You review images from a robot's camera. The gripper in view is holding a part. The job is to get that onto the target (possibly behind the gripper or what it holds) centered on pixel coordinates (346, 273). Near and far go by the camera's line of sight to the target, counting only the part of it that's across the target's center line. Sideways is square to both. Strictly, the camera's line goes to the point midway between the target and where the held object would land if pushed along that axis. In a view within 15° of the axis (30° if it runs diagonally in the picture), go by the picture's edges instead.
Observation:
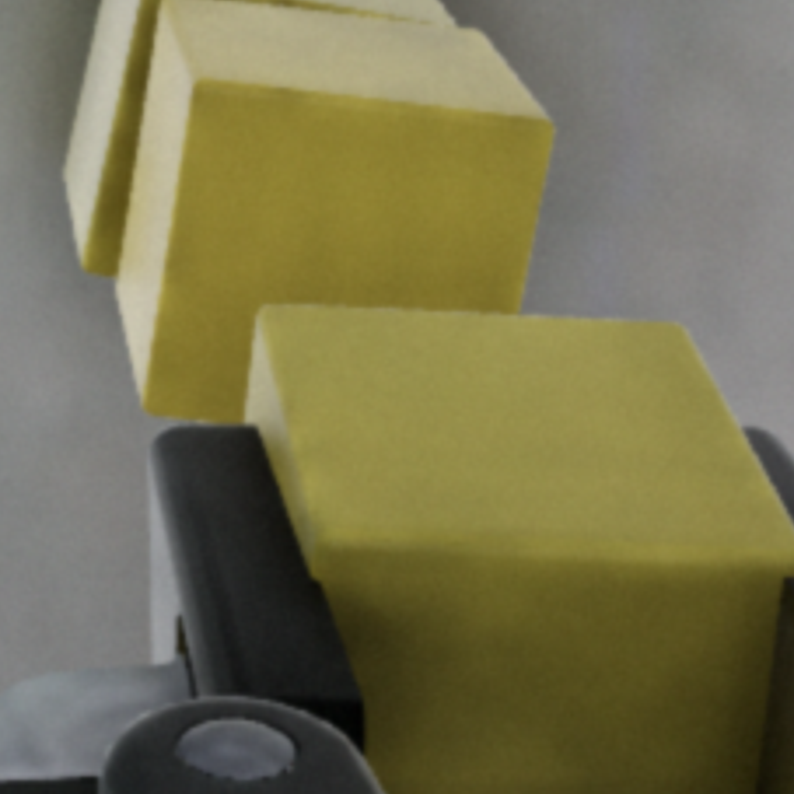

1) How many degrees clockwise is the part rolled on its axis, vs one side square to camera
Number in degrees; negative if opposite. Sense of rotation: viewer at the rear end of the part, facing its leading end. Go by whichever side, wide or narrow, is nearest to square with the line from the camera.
23

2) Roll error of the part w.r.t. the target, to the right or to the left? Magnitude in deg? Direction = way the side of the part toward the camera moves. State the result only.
left, 4°

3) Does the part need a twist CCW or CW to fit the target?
It needs a 4° twist CW.

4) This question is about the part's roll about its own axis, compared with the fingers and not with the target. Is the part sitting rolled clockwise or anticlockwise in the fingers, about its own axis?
clockwise

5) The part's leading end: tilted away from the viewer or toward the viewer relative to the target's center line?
toward

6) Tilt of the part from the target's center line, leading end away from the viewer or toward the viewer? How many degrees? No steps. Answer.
toward, 7°

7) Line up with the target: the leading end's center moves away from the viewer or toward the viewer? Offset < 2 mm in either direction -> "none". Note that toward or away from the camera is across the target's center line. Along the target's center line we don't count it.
toward

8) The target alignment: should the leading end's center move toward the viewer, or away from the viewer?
toward
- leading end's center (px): (443, 492)
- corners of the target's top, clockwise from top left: (193, 77), (561, 121), (494, 462), (138, 419)
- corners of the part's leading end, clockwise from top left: (255, 297), (687, 317), (620, 675), (214, 656)
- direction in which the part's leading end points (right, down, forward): [0.02, -0.39, 0.92]
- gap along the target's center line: 28 mm
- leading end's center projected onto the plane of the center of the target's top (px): (368, 326)
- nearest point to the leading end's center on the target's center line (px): (418, 431)
